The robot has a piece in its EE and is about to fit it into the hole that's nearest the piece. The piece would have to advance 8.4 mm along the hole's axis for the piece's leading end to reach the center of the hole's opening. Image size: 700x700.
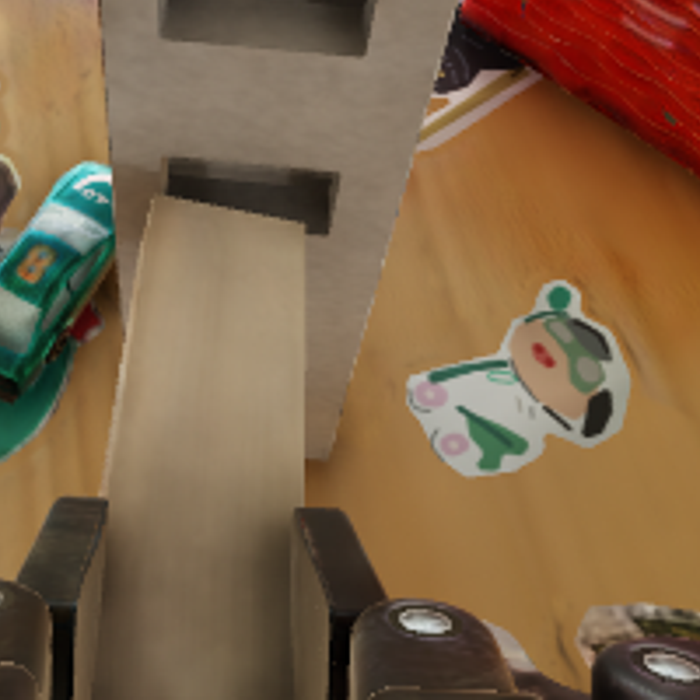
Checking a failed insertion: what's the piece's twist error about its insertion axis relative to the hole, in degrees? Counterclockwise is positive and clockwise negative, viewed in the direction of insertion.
-9°

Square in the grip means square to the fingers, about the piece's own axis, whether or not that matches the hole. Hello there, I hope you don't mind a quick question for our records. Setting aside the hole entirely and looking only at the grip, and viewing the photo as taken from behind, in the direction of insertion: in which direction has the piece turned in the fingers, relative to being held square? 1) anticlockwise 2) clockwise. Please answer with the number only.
2

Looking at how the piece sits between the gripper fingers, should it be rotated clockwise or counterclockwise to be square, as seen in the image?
Counterclockwise

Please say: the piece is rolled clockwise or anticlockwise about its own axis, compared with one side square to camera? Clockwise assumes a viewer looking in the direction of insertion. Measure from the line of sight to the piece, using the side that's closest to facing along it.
clockwise

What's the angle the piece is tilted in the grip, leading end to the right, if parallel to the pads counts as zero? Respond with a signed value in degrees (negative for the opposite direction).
2

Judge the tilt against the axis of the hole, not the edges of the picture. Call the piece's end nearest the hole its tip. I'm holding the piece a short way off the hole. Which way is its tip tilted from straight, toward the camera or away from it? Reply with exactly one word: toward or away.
away

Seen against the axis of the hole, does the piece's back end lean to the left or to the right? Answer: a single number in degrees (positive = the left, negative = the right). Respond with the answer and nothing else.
-1
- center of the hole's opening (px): [247, 197]
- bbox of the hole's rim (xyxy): [159, 155, 342, 237]
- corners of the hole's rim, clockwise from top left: [159, 155], [342, 172], [328, 237], [160, 220]
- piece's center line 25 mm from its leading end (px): [210, 363]
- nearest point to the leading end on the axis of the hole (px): [243, 239]
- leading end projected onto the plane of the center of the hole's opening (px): [225, 194]
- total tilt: 9°
